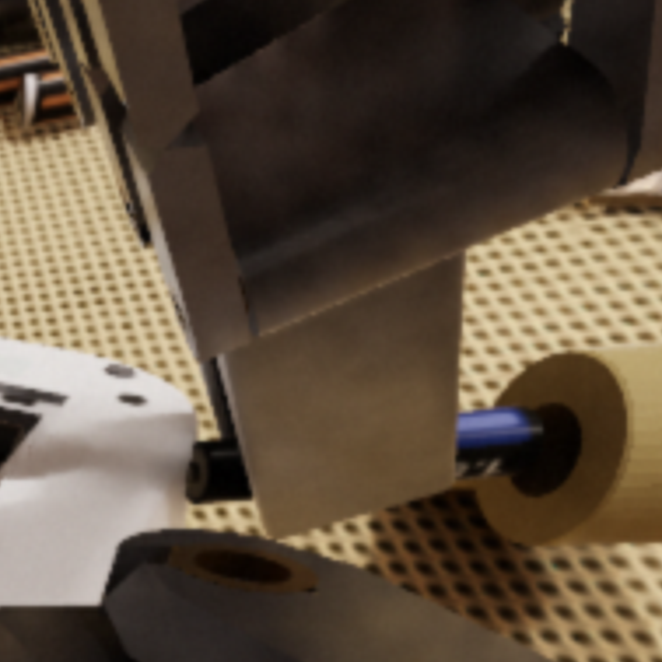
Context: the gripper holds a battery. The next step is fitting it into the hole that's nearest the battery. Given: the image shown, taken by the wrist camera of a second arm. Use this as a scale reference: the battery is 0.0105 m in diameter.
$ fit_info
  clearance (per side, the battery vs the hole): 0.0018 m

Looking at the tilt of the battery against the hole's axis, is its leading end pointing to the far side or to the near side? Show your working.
Leading end at [518, 440]
30 mm back along its center line: [287, 464]
If it were straight, that would be at [280, 453]
The difference has a component of 7.3 px to the near side
At about 3.05 px/mm, that's 7.3 / 3.05 = 2.4 mm
Its tail end leans asin(2.4 / 30) = 5° that way, so its leading end points to the far side
=> far side
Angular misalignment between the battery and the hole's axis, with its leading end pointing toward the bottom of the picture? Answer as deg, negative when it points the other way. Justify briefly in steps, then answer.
Leading end at [518, 440]
30 mm back along its center line: [287, 464]
If it were straight, that would be at [280, 453]
The difference has a component of 11.4 px toward the bottom of the picture
At about 6.3 px/mm, that's 11.4 / 6.3 = 1.8 mm
Its tail end leans asin(1.8 / 30) = 3° that way, so its leading end points toward the top of the picture
=> -3
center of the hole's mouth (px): [542, 450]
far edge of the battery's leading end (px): [489, 442]
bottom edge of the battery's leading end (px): [514, 475]
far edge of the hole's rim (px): [507, 452]
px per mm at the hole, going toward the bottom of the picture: 6.8
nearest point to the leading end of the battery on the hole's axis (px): [507, 452]
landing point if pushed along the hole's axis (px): [553, 438]
